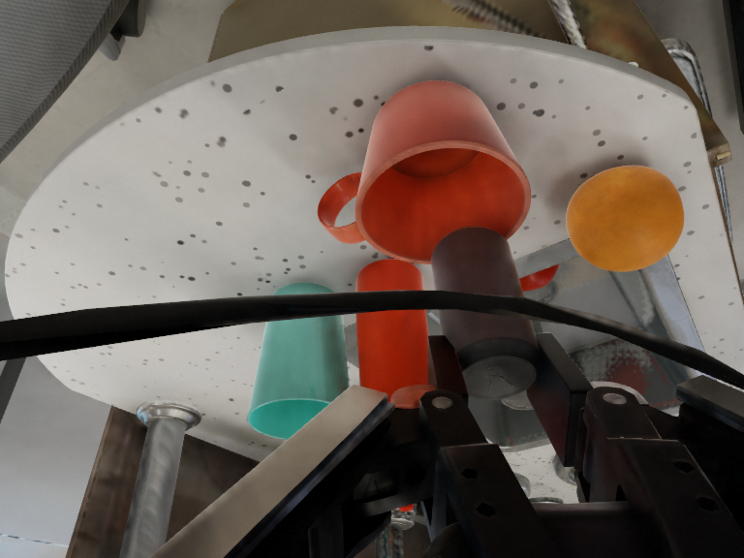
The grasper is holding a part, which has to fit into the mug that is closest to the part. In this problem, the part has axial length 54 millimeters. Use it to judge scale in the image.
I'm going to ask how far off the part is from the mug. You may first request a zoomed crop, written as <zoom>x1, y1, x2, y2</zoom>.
<zoom>230, 70, 630, 470</zoom>
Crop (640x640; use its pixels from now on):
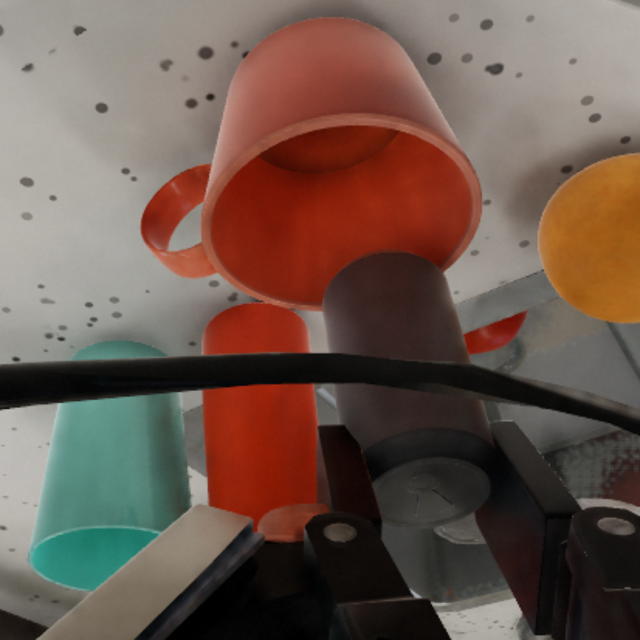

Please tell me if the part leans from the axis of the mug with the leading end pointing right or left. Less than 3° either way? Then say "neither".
neither

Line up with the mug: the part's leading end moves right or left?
Left

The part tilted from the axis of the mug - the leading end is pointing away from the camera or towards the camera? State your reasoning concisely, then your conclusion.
If it were straight, the part would be seen about 51° from end-on
It's seen about 44° from end-on
Its back end leans 51 - 44 = 7° towards the camera, so its leading end points away from the camera
Answer: Away

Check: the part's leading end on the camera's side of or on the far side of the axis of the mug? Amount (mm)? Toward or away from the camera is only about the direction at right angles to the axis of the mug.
18.4 mm to the far side

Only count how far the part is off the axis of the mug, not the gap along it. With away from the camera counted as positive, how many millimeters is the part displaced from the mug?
18.4 mm
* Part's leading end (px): [382, 288]
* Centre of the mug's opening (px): [340, 226]
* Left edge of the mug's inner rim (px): [214, 249]
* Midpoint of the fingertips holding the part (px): [413, 460]
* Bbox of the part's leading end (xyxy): [326, 245, 439, 327]
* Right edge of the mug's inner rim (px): [471, 203]
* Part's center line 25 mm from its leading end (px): [400, 372]
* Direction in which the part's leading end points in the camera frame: [-0.02, -0.71, 0.70]
